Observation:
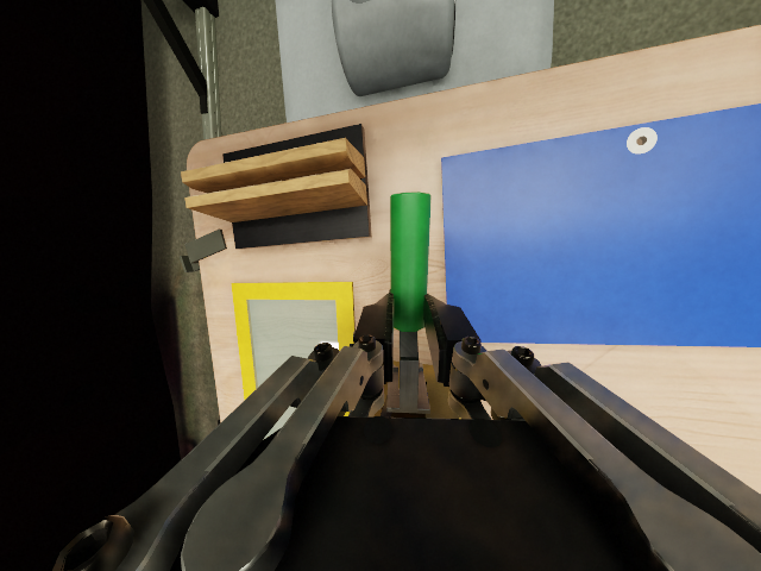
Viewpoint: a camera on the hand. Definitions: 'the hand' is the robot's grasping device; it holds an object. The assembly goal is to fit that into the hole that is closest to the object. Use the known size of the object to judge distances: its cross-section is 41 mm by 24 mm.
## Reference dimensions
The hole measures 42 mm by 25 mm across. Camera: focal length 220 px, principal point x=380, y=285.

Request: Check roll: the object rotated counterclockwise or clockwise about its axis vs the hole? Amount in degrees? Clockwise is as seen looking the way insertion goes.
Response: 9° counterclockwise
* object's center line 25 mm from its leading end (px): x=407, y=352
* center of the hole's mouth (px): x=406, y=396
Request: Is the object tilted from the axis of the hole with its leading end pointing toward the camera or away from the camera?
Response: away
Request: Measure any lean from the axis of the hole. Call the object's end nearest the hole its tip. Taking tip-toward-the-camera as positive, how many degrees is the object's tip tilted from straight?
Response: -8 degrees
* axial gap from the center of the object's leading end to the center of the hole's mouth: 7 mm
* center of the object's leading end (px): x=406, y=387
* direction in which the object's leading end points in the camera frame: [0.01, 0.97, 0.26]
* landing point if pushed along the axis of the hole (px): x=406, y=396
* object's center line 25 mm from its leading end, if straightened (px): x=407, y=349
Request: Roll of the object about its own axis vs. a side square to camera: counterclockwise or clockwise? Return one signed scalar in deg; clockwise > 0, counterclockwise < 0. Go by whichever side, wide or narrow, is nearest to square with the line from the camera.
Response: -3
